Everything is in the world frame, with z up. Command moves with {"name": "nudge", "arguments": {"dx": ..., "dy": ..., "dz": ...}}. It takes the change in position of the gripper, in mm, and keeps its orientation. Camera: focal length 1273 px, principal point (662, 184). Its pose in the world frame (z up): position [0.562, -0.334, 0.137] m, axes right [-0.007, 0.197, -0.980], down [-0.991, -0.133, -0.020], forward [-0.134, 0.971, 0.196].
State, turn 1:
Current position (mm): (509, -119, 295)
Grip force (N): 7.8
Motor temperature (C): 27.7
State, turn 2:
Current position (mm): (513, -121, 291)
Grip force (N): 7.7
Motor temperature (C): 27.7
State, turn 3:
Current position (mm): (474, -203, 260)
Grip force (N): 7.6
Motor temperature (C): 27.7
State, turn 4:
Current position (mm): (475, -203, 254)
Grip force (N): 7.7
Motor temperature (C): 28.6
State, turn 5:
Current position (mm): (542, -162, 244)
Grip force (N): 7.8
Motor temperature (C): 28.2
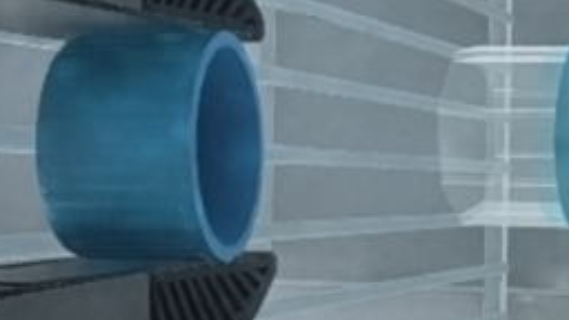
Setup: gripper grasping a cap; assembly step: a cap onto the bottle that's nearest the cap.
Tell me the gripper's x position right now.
542 mm
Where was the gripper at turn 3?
(474, -203, 260)
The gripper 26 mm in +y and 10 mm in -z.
{"name": "nudge", "arguments": {"dx": 0, "dy": 26, "dz": -10}}
